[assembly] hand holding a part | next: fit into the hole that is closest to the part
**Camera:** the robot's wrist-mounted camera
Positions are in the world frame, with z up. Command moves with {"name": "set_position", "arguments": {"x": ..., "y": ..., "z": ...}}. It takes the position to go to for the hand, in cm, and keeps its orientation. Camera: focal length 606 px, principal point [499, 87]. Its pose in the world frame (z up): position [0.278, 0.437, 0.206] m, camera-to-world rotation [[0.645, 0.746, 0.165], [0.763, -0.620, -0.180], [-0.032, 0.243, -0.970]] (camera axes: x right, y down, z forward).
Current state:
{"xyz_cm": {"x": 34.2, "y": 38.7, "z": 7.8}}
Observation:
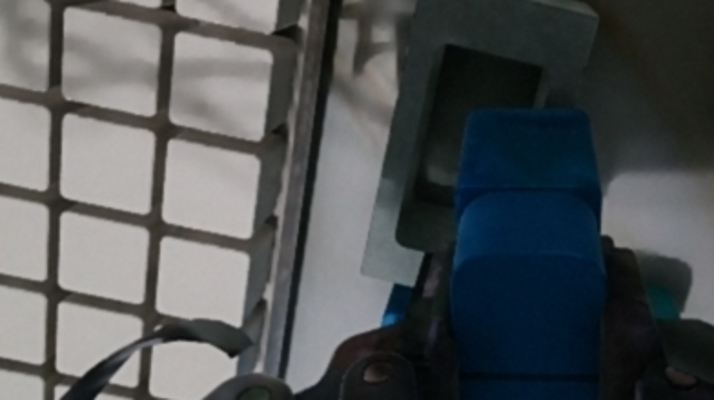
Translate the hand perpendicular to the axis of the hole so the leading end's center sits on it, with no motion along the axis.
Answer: {"name": "set_position", "arguments": {"x": 32.3, "y": 38.1, "z": 7.8}}
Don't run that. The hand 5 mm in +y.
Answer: {"name": "set_position", "arguments": {"x": 34.2, "y": 39.2, "z": 7.8}}
